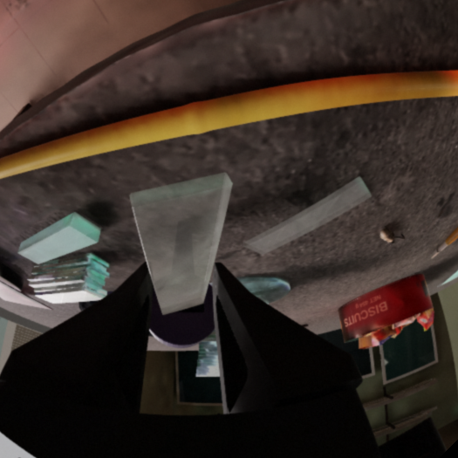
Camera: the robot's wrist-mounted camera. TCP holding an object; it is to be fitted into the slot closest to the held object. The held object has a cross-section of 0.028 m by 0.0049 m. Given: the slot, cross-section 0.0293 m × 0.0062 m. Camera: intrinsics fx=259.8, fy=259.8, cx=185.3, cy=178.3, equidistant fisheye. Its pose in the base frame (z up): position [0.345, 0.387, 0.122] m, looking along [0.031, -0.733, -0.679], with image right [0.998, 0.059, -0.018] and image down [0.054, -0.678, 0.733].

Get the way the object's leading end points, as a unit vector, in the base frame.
[0.05, -1.00, 0.00]
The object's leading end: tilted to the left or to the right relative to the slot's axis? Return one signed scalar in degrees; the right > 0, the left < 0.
3
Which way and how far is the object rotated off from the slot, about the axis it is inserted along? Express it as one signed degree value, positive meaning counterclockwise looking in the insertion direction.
+18°
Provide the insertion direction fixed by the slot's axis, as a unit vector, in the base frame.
[-0.01, -1.00, 0.00]
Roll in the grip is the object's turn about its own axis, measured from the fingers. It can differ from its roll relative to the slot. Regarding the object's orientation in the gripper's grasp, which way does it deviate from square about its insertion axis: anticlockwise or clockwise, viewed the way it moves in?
Anticlockwise
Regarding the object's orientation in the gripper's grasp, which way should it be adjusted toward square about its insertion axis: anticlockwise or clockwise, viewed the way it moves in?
Clockwise
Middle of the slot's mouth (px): [182, 307]
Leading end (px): [182, 306]
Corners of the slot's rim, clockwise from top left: [160, 302], [204, 303], [204, 312], [159, 310]
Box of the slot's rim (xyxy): [159, 302, 204, 312]
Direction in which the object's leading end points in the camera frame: [-0.01, 0.68, 0.73]
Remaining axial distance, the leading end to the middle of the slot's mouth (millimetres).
Unclear from nearly end-on: about 0 to 11 mm. A look from the side would help.
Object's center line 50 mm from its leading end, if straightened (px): [188, 280]
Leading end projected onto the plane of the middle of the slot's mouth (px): [182, 307]
